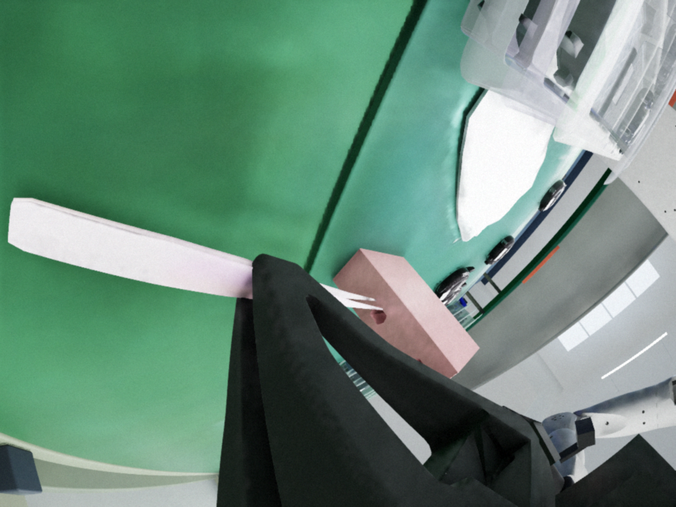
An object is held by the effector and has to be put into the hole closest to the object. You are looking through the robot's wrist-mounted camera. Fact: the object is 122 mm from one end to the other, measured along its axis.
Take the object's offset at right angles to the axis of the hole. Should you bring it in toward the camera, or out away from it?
Out away from it
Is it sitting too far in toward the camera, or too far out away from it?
Too far in toward the camera
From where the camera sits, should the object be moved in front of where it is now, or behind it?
behind
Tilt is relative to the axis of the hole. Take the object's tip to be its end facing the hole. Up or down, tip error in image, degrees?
Down 7.3°
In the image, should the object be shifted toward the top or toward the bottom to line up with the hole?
Toward the bottom
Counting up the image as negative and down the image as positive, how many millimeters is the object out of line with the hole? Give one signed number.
-4.4 mm
